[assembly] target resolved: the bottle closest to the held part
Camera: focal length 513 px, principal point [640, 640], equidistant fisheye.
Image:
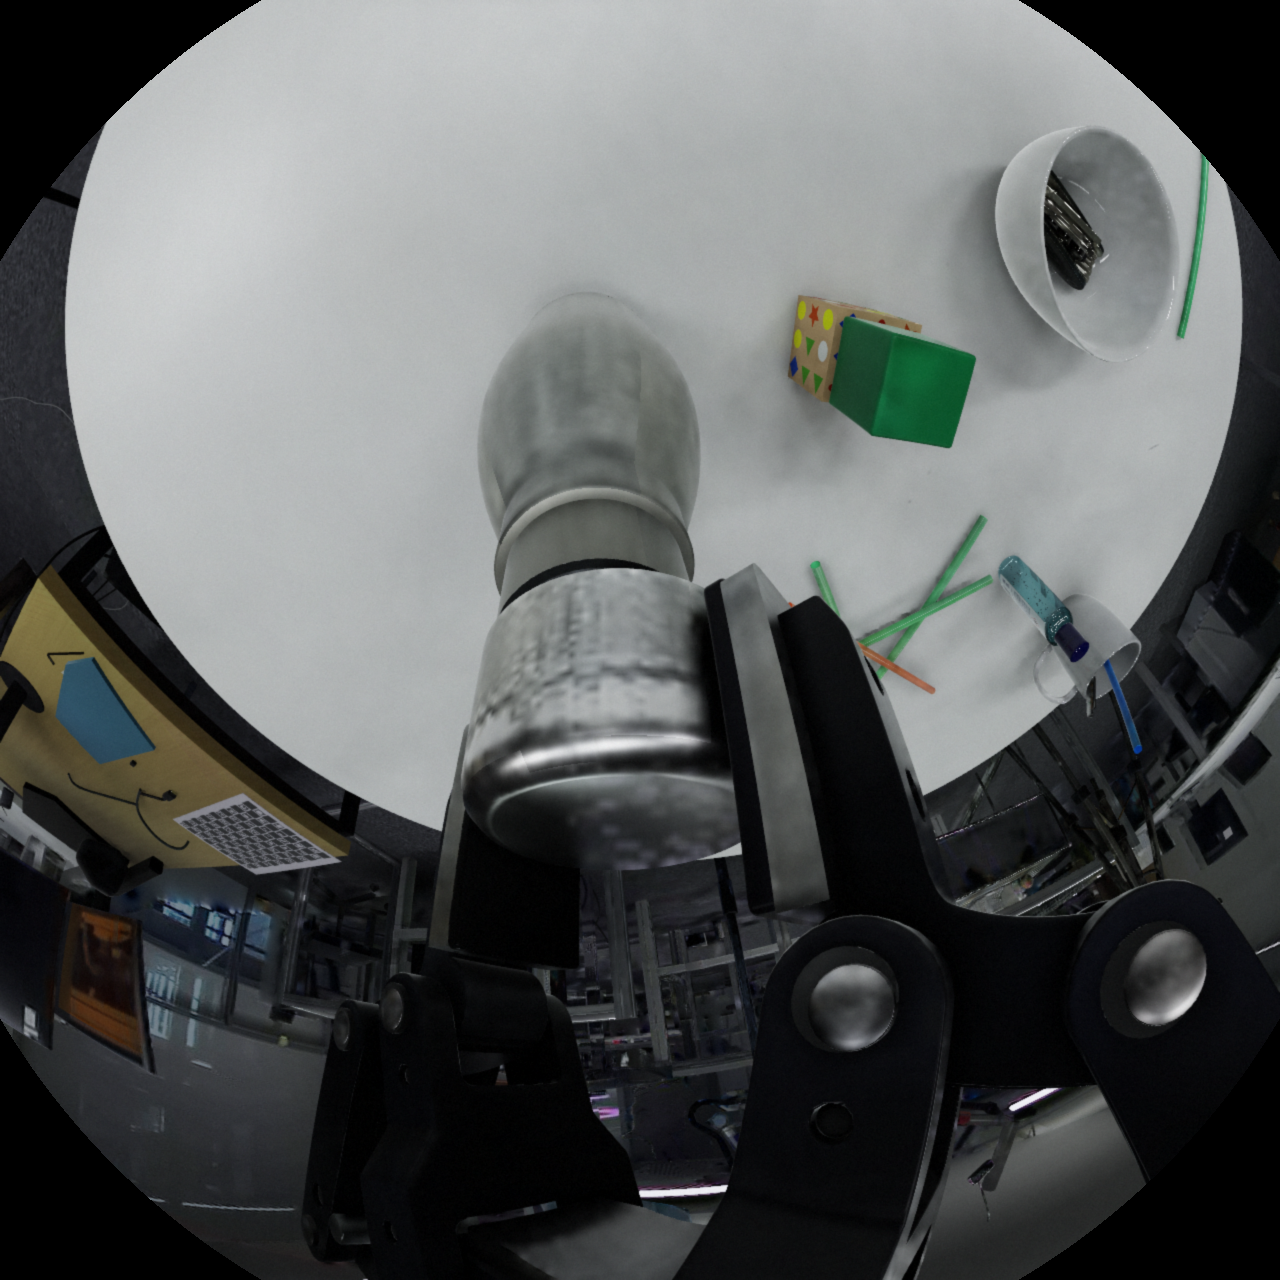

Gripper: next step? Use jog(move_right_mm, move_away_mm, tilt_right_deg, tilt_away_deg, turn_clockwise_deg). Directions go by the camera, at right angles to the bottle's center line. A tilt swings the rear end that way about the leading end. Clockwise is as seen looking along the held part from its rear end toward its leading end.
jog(-2.5, -0.3, 3, -5, 0)

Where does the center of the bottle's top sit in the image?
[599, 646]

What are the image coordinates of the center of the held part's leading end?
[617, 664]

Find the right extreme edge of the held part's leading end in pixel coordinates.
[747, 658]

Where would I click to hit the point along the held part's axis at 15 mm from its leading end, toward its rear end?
[619, 752]

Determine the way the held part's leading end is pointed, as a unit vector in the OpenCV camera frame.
[-0.04, -0.74, 0.67]

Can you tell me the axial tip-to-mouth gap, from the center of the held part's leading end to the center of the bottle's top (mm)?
3.7 mm

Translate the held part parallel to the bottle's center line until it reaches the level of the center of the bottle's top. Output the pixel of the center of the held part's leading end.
[615, 646]

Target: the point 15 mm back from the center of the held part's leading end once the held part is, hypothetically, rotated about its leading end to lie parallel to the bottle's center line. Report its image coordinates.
[625, 746]

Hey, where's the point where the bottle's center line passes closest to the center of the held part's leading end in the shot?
[600, 663]
